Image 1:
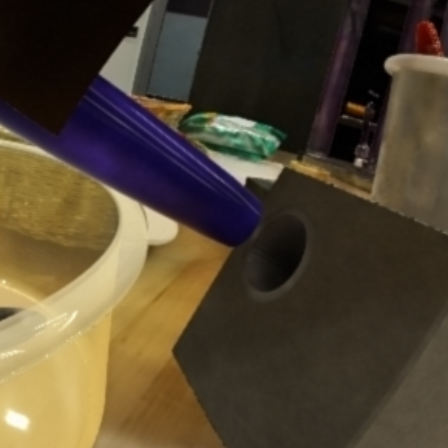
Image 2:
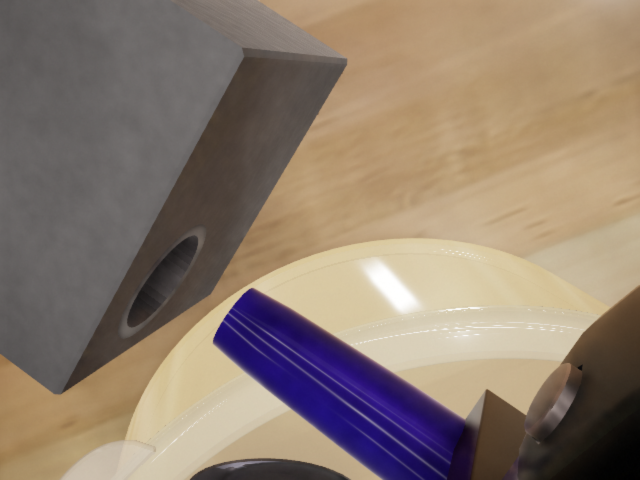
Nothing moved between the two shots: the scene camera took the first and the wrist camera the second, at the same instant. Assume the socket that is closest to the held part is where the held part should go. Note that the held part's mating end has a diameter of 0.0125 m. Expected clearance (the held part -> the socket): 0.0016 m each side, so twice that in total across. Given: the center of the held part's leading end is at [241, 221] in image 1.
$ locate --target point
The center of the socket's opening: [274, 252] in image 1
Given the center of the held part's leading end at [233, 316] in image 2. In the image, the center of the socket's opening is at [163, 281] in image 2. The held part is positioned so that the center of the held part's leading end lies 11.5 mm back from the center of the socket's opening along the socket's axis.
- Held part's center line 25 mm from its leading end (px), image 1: [113, 140]
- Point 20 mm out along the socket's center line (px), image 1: [188, 204]
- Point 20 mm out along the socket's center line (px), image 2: [278, 363]
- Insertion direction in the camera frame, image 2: [-0.82, -0.56, 0.11]
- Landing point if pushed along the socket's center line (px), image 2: [166, 268]
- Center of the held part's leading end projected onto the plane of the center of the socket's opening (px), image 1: [288, 248]
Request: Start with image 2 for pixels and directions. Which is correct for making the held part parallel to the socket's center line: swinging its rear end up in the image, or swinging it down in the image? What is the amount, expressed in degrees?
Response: Down, 0.2°
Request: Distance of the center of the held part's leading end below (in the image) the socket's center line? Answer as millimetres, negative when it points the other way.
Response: -1.7
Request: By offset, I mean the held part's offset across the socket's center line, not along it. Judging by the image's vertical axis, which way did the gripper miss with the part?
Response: Up
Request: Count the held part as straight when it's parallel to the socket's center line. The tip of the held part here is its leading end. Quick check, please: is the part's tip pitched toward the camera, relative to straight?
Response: No
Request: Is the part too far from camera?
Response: No
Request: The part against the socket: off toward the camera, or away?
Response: toward the camera
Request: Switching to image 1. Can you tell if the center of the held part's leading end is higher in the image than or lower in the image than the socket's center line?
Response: Higher
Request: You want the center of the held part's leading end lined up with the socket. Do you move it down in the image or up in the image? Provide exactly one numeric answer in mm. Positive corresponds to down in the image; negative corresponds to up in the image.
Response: 1.8
